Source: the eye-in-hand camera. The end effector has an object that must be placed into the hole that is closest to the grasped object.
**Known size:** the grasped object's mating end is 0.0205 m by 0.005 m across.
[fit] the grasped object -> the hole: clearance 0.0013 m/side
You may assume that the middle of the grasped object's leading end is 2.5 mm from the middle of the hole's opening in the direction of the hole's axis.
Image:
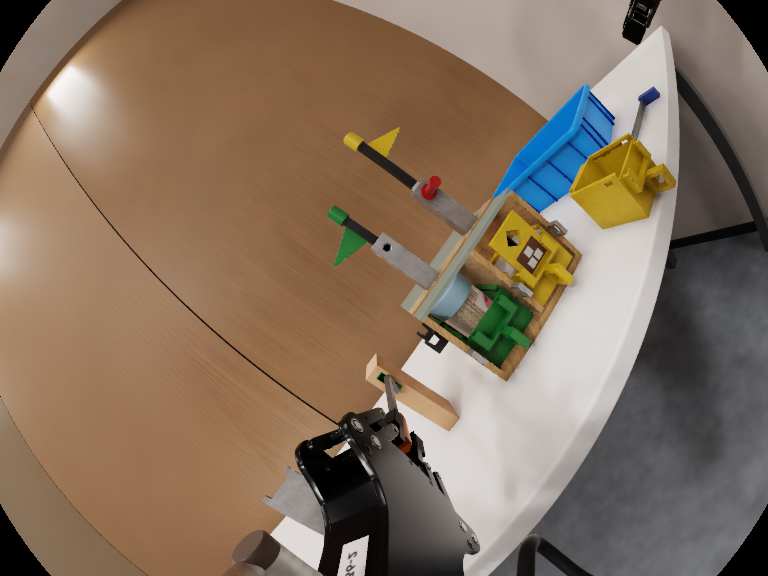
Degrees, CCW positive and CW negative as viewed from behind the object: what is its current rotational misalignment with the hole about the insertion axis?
-18°
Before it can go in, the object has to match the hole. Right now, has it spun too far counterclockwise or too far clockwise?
clockwise
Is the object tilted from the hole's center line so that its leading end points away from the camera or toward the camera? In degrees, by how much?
Away, 1°
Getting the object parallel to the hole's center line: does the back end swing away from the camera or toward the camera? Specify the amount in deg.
Away, 1°
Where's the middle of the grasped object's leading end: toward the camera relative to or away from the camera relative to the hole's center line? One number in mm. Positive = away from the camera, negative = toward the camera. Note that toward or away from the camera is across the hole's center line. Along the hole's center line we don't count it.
1
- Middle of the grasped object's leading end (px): (392, 383)
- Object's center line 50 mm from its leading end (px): (396, 401)
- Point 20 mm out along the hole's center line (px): (390, 389)
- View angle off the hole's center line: 18°
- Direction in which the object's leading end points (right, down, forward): [-0.04, 0.01, 1.00]
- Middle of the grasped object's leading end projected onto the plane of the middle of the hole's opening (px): (391, 382)
